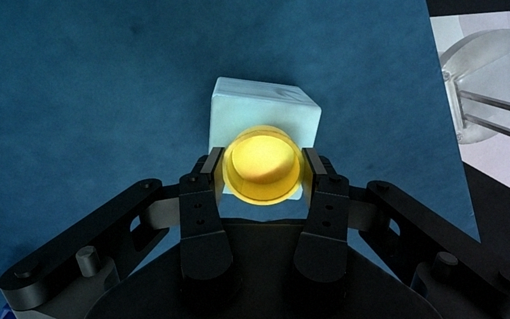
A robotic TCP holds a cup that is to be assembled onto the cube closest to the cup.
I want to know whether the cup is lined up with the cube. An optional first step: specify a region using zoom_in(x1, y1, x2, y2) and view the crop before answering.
zoom_in(170, 50, 370, 250)
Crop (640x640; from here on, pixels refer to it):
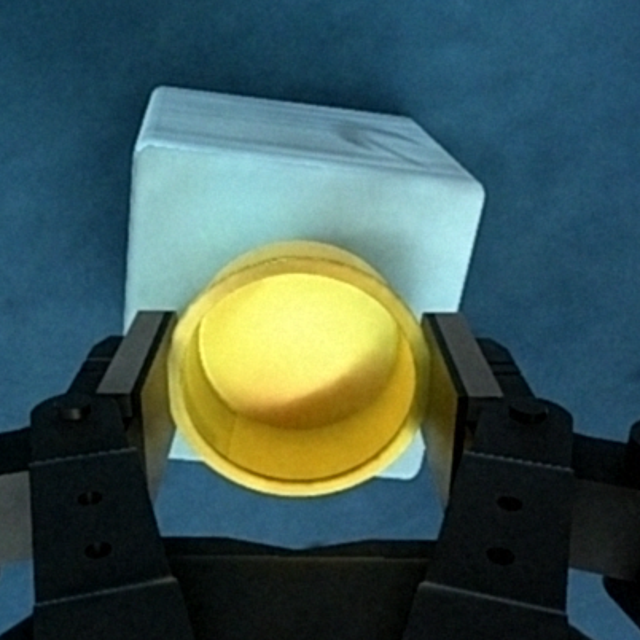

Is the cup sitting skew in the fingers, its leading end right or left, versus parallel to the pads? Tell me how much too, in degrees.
0°

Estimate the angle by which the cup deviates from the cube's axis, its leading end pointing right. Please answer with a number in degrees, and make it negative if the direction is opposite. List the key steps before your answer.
Leading end at (297, 340)
10 mm back along its center line: (297, 363)
If it were straight, that would be at (303, 363)
The difference has a component of 5.0 px left
At about 5.42 px/mm, that's 5.0 / 5.42 = 0.9 mm
Its tail end leans asin(0.9 / 10) = 5° that way, so its leading end points right
Answer: 5

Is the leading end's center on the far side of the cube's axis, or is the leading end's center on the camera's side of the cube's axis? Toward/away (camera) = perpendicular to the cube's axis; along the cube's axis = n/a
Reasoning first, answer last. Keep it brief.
Leading end at (297, 340), cube at (292, 331)
Gap along the axis ≈ 11.9 mm
Pushed straight on, it lands at (292, 316)
Its miss has a component of 14.2 px towards the camera
Scale that way ≈ 4.35 px/mm
Offset = 14.2 / 4.35 = 3.3 mm
Answer: Camera's side

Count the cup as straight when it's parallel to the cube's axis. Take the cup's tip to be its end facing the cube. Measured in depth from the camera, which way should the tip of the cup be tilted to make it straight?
Toward the camera

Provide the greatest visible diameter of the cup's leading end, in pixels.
213

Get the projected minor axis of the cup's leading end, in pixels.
193

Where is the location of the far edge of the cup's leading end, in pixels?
(317, 431)

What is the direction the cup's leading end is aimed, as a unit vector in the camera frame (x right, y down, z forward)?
[0.03, -0.43, 0.90]

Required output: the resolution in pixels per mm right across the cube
4.8
